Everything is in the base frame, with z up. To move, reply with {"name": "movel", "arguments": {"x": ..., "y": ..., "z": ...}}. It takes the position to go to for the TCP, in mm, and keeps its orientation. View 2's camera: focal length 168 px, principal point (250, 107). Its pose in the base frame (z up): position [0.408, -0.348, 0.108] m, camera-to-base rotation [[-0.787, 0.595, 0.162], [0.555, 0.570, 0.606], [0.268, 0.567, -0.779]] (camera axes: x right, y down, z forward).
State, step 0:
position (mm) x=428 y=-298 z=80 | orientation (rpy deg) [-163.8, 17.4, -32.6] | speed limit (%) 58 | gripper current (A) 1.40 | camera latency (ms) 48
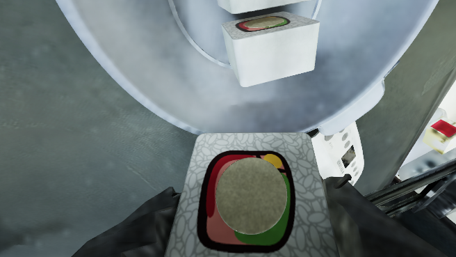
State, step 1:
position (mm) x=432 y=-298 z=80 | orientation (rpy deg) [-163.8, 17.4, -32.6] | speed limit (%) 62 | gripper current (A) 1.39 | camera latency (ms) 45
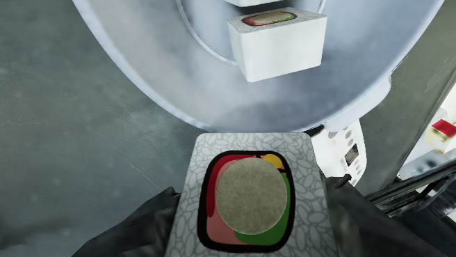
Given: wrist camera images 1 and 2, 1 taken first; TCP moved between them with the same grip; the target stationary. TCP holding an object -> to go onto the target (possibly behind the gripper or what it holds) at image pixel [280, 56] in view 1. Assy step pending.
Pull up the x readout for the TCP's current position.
432
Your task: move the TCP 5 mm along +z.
{"name": "movel", "arguments": {"x": 432, "y": -298, "z": 85}}
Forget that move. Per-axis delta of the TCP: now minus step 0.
x=4 y=0 z=0
